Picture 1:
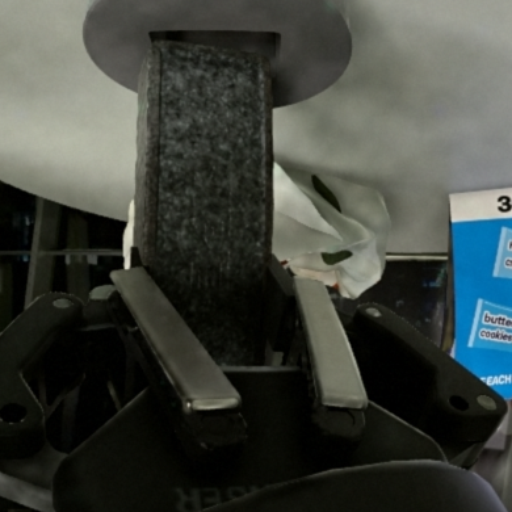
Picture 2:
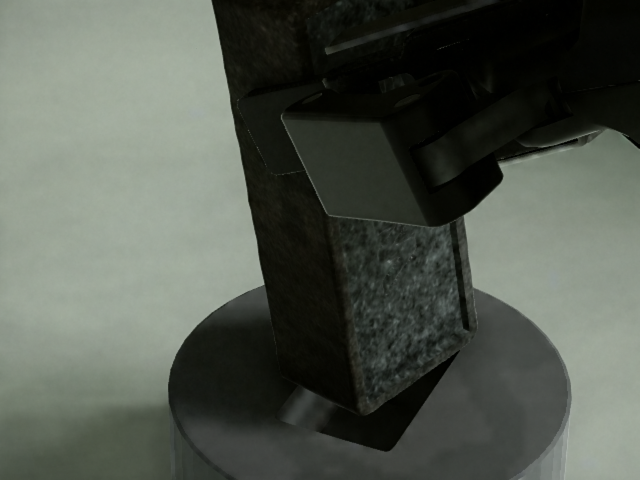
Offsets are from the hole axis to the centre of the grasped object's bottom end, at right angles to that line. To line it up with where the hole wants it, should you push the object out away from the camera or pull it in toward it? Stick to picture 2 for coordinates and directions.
Pull in
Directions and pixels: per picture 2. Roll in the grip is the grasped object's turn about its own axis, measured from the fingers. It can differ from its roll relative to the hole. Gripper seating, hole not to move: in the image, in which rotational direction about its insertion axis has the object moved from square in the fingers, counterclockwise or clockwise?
Clockwise
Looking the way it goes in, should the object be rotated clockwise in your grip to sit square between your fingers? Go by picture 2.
No
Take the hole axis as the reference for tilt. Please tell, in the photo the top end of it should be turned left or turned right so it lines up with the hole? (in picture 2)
right
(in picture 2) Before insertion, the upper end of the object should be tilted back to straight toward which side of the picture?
Right
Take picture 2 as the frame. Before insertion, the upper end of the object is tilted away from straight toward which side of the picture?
Left
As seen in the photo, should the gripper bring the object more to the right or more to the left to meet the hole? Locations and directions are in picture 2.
It should bring it more to the left.
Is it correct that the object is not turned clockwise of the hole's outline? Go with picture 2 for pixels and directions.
No
